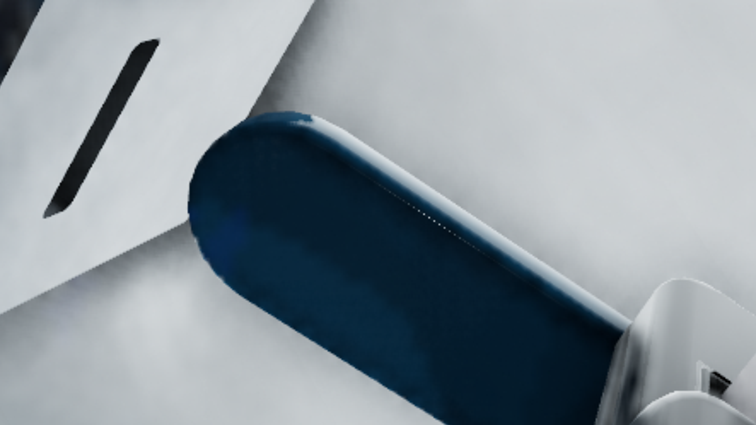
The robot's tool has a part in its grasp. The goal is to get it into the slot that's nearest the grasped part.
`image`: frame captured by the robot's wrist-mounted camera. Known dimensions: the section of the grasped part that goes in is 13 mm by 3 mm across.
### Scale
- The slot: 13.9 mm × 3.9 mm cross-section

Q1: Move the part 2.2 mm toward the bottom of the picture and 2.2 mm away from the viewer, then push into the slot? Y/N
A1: No. Tilt the part's rear end 2.1 degrees toward the bottom of the picture and 4.7 degrees toward the viewer, pivoting on its leading end. Roll it 5.0 degrees clockwise, as seen from its rear end. Then make that move, and push it straight in.
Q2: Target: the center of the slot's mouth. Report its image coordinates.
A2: (101, 129)
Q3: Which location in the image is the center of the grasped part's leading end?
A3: (202, 157)
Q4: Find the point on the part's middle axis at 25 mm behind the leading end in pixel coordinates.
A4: (532, 371)
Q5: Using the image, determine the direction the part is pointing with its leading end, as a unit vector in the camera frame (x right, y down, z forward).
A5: [-0.83, -0.54, -0.13]
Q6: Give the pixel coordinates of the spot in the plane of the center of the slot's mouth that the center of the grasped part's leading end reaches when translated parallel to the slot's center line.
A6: (112, 94)
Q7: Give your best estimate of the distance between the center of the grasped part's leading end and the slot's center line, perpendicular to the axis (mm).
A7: 3.1 mm
